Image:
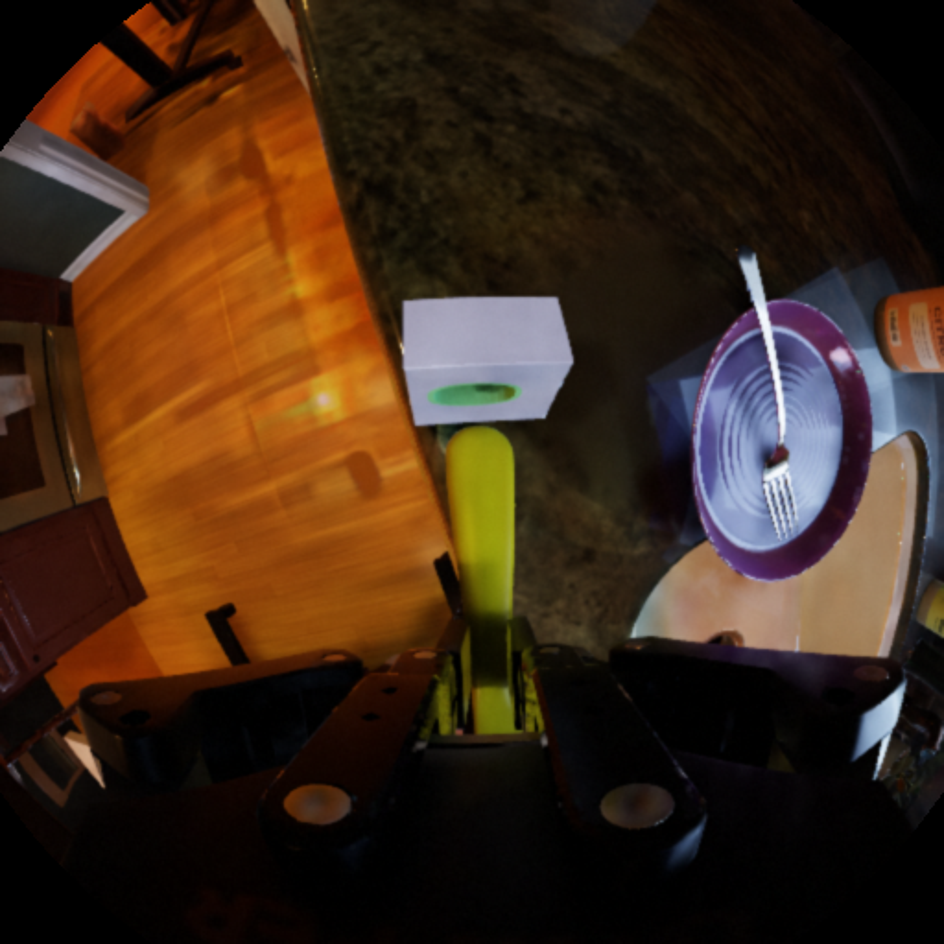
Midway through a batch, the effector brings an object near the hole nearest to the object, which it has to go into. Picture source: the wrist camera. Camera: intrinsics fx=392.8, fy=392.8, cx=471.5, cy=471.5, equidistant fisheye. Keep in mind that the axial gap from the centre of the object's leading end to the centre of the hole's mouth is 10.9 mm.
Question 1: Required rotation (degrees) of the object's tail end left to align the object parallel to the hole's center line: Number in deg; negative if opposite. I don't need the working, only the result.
-3
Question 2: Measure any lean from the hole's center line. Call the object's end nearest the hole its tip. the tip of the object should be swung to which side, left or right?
left
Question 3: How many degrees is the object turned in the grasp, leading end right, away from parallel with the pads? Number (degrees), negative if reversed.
0
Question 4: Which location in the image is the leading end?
(477, 426)
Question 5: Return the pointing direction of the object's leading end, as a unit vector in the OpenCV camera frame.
[-0.04, -0.96, 0.29]
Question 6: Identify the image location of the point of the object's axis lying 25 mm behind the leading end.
(481, 496)
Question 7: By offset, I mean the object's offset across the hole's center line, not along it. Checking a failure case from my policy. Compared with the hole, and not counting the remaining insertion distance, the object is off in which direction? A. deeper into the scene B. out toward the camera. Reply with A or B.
A
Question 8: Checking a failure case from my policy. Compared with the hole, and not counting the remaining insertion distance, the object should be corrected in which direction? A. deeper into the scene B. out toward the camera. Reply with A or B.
B
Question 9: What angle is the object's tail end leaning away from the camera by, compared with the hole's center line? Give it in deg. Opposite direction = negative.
0
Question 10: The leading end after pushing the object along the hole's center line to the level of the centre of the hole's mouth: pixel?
(474, 398)
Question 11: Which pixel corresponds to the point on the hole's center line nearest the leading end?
(477, 423)
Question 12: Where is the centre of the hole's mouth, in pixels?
(474, 394)
